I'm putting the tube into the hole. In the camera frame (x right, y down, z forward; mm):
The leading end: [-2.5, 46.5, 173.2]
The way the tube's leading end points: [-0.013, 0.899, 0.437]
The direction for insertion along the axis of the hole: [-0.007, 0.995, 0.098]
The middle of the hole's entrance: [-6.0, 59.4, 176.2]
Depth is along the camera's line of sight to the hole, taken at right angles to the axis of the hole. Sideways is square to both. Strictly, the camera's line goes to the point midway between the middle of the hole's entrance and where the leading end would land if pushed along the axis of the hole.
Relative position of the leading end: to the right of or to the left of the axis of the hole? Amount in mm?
right, 3.4 mm
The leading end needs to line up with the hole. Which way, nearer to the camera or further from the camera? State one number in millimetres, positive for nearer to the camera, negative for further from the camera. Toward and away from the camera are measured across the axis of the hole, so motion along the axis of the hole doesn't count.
-1.8
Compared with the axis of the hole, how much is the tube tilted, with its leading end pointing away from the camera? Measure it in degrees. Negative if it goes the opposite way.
20.3
